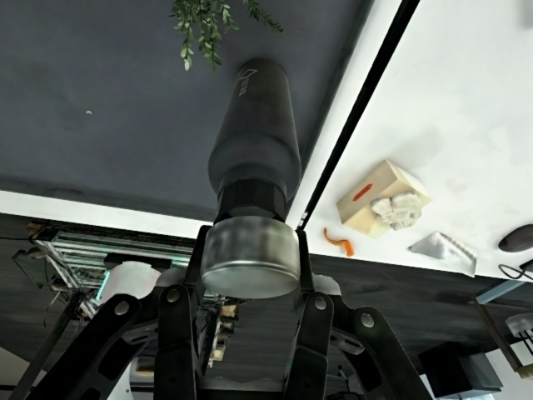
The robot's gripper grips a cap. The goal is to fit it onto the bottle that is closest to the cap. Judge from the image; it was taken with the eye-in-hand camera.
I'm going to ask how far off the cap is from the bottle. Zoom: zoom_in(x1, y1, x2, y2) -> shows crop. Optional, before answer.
zoom_in(190, 180, 350, 340)
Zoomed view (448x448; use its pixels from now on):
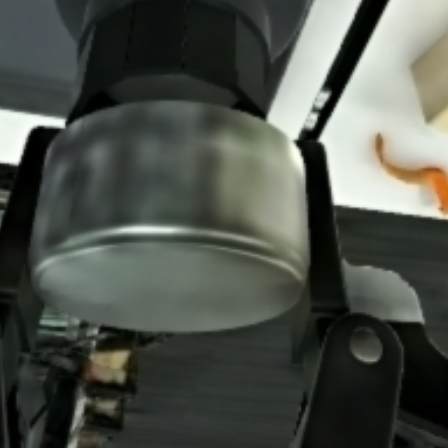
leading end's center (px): (175, 171)
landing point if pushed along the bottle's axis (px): (178, 123)
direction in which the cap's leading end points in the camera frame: [0.00, -0.79, 0.62]
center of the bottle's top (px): (167, 139)
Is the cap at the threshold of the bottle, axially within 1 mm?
no
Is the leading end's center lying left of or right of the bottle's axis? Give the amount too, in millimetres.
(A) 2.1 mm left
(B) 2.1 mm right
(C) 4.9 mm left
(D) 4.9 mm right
B
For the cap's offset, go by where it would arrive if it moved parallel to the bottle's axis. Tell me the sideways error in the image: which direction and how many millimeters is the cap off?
Right, 2.1 mm
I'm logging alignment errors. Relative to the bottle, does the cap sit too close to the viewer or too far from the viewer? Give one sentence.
It sits too close to the viewer.
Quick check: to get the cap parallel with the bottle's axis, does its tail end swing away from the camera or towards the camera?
towards
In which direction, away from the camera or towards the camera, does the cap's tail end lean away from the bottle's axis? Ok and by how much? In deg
8.6° away
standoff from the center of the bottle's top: 12.3 mm
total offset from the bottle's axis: 5.7 mm
